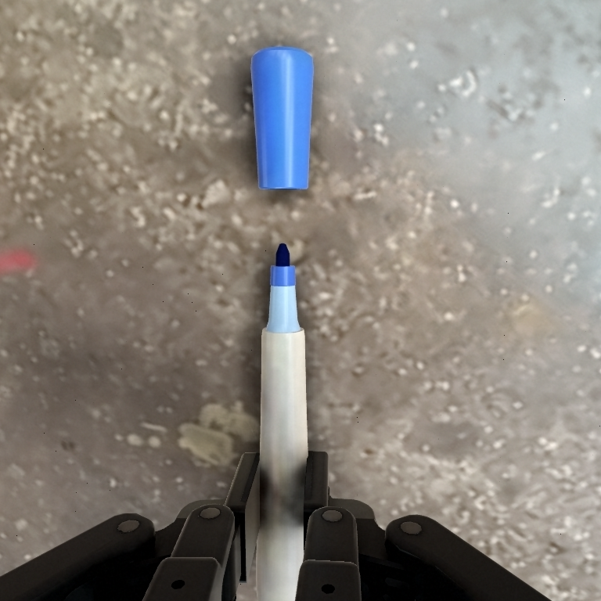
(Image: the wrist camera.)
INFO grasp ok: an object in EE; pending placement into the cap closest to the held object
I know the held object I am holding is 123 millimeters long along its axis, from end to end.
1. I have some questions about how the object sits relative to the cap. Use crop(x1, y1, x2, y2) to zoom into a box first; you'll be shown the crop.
crop(200, 140, 370, 310)
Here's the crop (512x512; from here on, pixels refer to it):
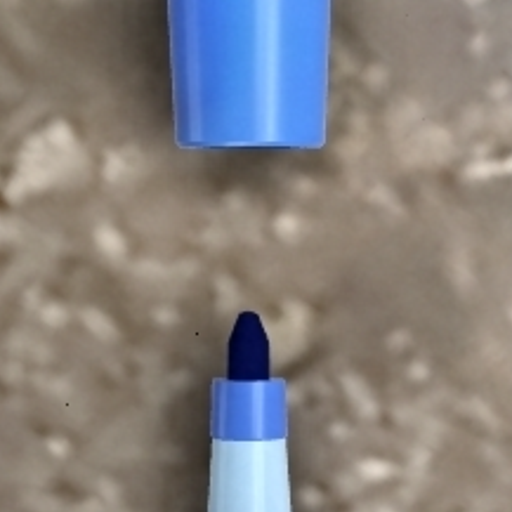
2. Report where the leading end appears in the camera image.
(248, 310)
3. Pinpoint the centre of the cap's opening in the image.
(250, 147)
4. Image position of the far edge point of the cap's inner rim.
(250, 148)
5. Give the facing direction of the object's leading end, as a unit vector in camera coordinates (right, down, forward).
[0.00, -0.99, -0.13]
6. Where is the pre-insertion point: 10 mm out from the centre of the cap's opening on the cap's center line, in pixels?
(251, 249)
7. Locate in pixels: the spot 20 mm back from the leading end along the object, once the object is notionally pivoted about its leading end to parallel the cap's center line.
(250, 498)
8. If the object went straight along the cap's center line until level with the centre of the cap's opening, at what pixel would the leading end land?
(246, 148)
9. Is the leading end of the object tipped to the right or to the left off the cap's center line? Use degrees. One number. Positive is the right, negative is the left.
0
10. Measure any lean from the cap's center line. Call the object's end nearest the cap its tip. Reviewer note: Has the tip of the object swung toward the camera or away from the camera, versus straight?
The tip has swung 5° away from the camera.
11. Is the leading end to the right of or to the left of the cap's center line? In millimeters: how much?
0 mm
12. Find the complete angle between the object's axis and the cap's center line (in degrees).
5°
